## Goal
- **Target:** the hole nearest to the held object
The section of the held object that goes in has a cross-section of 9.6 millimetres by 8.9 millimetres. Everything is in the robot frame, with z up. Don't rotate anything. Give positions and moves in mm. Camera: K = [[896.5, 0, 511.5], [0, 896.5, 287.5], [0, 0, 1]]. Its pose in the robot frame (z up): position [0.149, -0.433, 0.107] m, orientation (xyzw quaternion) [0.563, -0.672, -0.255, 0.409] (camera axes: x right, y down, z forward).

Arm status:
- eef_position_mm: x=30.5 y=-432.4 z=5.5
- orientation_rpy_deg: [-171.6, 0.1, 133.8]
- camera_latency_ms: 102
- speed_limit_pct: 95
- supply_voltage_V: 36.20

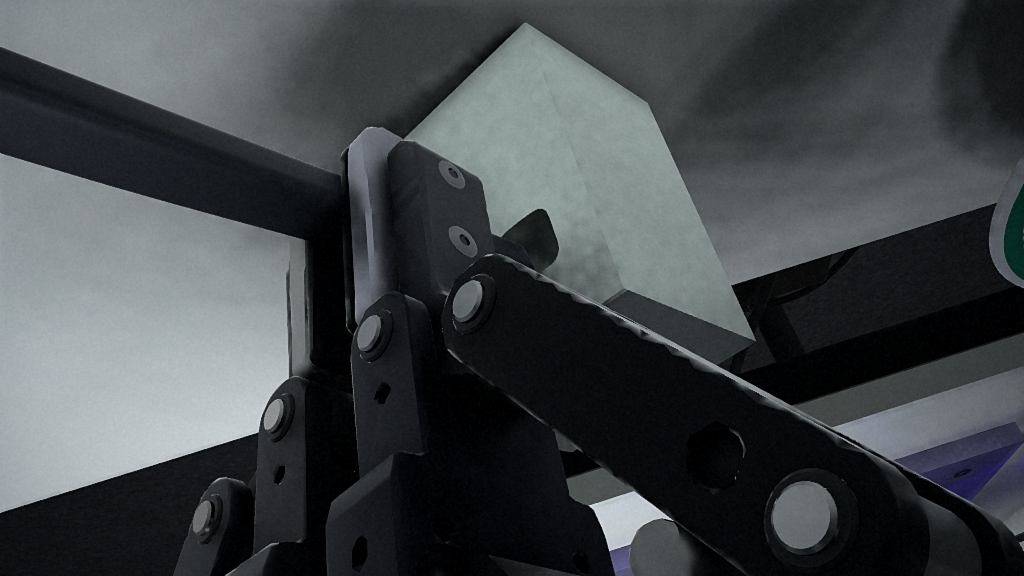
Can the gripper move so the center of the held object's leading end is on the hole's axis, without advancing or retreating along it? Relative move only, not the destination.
x=2.4 y=-2.6 z=-3.8
